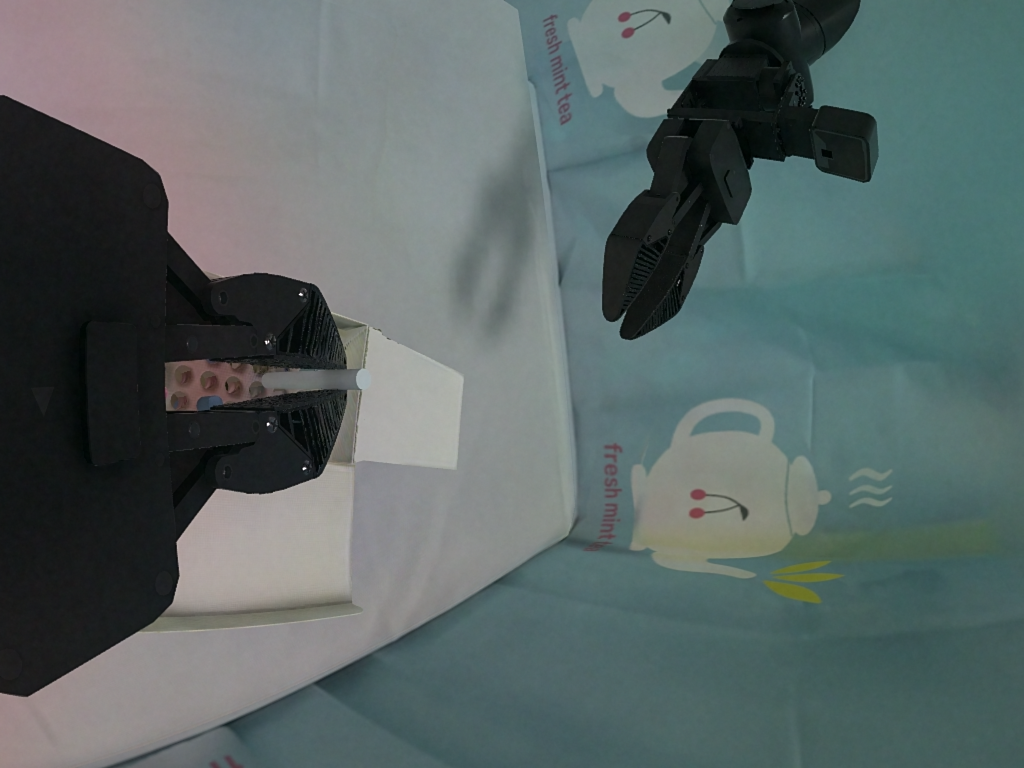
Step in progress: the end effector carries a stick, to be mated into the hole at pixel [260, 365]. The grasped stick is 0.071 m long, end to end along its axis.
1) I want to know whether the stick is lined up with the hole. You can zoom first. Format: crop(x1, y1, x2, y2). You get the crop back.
crop(220, 330, 320, 430)
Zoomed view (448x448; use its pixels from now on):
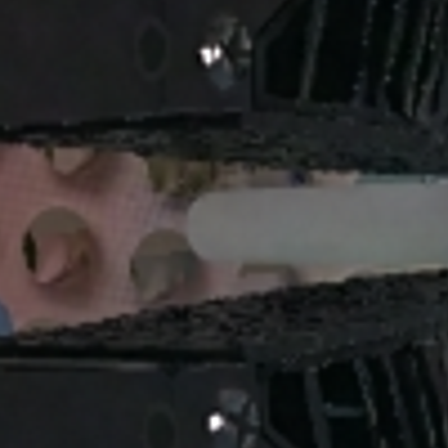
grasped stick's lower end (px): [212, 226]
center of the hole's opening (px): [180, 160]
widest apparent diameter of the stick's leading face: 71 px
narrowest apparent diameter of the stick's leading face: 56 px
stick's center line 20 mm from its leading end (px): [313, 224]
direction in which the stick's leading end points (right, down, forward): [-0.89, 0.00, 0.46]
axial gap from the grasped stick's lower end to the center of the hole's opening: 7.0 mm
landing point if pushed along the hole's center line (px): [188, 230]
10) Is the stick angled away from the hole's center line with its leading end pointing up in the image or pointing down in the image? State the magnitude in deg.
4.7 degrees up
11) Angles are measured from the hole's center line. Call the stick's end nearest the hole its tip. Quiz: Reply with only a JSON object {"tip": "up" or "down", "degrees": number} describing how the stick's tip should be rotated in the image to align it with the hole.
{"tip": "down", "degrees": 4.7}
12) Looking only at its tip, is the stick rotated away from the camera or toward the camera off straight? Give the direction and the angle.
Toward the camera, 8.5°
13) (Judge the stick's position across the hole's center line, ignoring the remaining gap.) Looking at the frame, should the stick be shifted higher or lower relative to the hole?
Higher
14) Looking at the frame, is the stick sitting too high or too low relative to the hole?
Too low
